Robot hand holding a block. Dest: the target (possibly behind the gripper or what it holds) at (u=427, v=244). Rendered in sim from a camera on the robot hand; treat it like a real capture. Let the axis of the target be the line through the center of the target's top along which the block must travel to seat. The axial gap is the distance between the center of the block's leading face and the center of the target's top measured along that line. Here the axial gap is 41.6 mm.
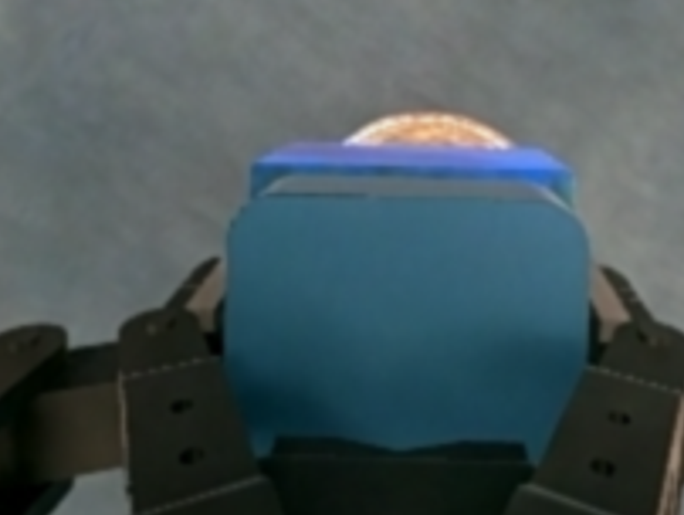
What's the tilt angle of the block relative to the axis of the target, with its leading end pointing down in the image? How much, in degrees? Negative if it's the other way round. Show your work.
Leading end at [412, 271]
50 mm back along its center line: [405, 359]
If it were straight, that would be at [407, 322]
The difference has a component of 37.6 px down in the image
At about 6.06 px/mm, that's 37.6 / 6.06 = 6.2 mm
Its rear end leans asin(6.2 / 50) = 7° that way, so its leading end points up in the image
Final answer: -7
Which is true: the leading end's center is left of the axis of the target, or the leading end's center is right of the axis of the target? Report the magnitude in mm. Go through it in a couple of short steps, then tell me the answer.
Leading end at [412, 271], target at [427, 244]
Gap along the axis ≈ 41.6 mm
Pushed straight on, it lands at [414, 247]
Its miss has a component of 12.7 px left
Scale that way ≈ 3.23 px/mm
Offset = 12.7 / 3.23 = 3.9 mm
Final answer: left, 3.9 mm
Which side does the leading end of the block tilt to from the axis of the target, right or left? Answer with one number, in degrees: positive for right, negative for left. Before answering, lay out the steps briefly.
Leading end at [412, 271]
50 mm back along its center line: [405, 359]
If it were straight, that would be at [407, 322]
The difference has a component of 2.1 px left
At about 5.82 px/mm, that's 2.1 / 5.82 = 0.4 mm
Its rear end leans asin(0.4 / 50) = 0° that way
Final answer: 0
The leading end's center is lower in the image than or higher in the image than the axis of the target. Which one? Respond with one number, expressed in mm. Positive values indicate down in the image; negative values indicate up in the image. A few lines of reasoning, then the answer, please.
Leading end at [412, 271], target at [427, 244]
Gap along the axis ≈ 41.6 mm
Pushed straight on, it lands at [414, 247]
Its miss has a component of 3.5 px down in the image
Scale that way ≈ 3.31 px/mm
Offset = 3.5 / 3.31 = 1.1 mm
Final answer: 1.1
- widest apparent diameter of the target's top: 273 px
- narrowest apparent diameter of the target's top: 264 px
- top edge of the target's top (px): [427, 110]
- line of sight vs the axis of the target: 7°
